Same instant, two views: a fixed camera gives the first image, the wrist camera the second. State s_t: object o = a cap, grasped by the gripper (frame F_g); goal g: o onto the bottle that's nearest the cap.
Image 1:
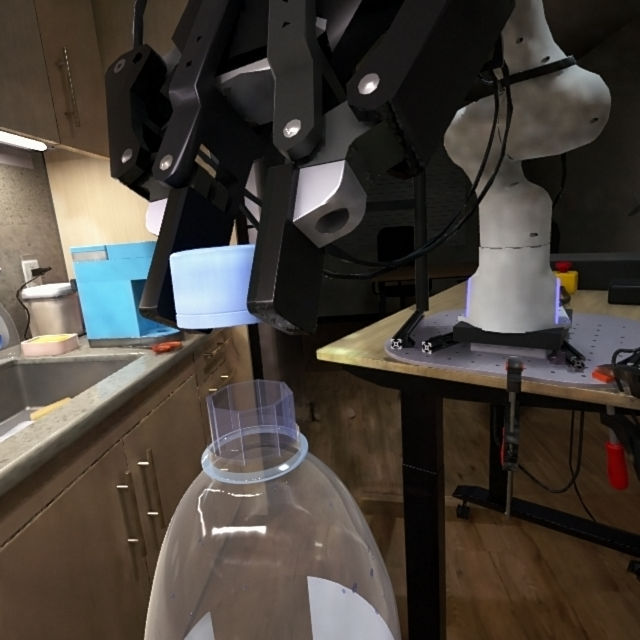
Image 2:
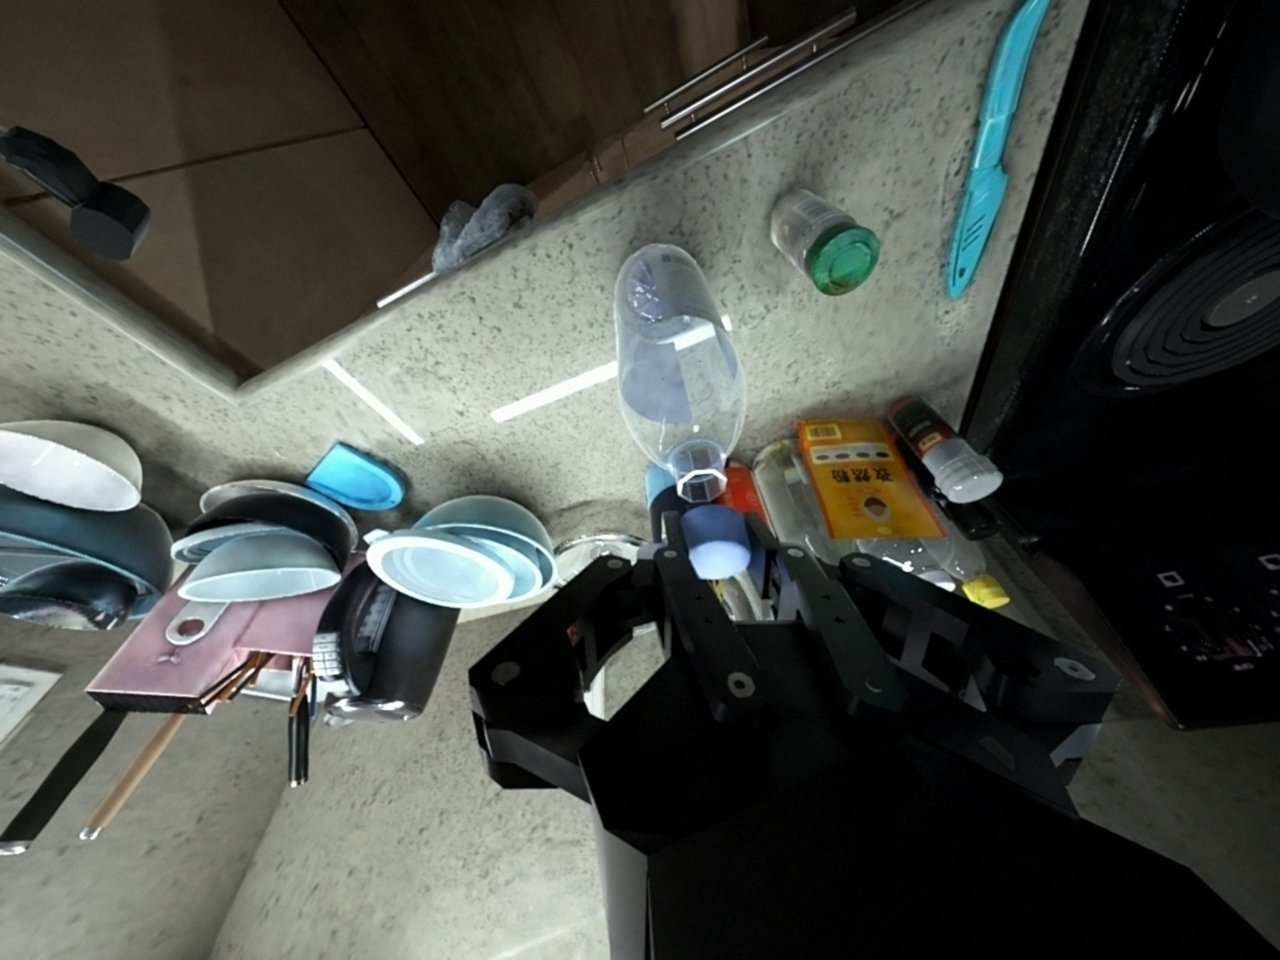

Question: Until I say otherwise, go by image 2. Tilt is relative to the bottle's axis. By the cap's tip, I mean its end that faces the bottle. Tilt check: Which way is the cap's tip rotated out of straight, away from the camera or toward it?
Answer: The tip is rotated 4° away from the camera.
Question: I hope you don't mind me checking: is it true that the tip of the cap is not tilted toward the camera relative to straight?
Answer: Yes
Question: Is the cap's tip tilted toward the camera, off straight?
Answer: No.
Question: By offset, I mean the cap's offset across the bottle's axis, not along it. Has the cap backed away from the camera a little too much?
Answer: Yes
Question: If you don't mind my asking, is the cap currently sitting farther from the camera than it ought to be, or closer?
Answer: farther
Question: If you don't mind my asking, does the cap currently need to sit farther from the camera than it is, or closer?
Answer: closer
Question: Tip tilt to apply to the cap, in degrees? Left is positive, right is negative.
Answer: +2°
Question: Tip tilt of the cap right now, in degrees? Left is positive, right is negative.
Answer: -2°
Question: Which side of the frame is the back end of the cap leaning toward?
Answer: Left
